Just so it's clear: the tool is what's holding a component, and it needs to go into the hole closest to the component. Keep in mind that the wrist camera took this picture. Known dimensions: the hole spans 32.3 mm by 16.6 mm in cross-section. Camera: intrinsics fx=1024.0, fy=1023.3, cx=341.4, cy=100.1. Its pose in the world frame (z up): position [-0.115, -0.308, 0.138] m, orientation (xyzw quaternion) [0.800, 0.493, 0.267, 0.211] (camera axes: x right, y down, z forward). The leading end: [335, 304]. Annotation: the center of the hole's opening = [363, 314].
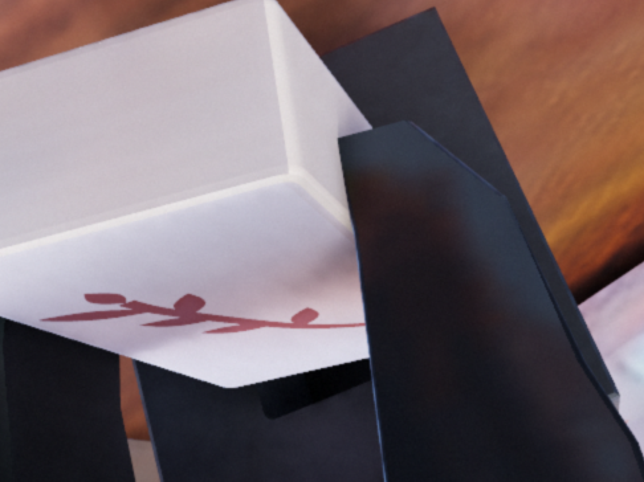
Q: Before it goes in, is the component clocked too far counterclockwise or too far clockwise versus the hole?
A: clockwise

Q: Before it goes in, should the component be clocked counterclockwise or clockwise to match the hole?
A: counterclockwise

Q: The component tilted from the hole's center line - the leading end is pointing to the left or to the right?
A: right

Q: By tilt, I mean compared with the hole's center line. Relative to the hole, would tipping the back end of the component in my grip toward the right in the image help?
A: Yes

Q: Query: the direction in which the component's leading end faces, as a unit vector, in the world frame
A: [0.92, 0.04, -0.39]

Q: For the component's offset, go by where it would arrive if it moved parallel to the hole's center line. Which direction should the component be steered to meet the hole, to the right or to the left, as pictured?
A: It should be steered to the right.

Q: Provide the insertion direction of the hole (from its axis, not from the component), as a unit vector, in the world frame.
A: [0.93, -0.05, -0.36]

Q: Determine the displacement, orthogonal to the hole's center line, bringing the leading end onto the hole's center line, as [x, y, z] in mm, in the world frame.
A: [-0.2, 1.8, -0.8]

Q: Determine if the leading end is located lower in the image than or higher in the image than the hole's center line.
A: lower

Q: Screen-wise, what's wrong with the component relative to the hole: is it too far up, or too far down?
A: It's too far down on the screen.

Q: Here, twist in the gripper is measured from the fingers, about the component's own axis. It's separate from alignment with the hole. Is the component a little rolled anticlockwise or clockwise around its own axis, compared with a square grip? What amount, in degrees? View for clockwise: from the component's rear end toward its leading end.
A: 0 degrees

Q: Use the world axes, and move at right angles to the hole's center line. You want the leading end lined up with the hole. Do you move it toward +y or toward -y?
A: +y

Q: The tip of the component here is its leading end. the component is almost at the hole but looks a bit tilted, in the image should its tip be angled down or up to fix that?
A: its tip should be angled down.

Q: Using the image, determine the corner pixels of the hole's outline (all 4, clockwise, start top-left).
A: [231, 303], [455, 210], [505, 325], [266, 422]

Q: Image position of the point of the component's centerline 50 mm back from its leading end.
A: [145, 179]

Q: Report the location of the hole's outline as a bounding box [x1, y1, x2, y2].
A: [231, 210, 505, 422]

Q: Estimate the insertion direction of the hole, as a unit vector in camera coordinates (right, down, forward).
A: [0.22, 0.44, 0.87]

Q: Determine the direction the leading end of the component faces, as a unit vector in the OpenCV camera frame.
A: [0.29, 0.37, 0.88]

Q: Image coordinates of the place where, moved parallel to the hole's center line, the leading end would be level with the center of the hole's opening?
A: [352, 325]

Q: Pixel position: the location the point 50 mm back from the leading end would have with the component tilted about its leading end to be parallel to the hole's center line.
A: [190, 133]

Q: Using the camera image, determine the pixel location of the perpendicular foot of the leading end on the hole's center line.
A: [347, 293]
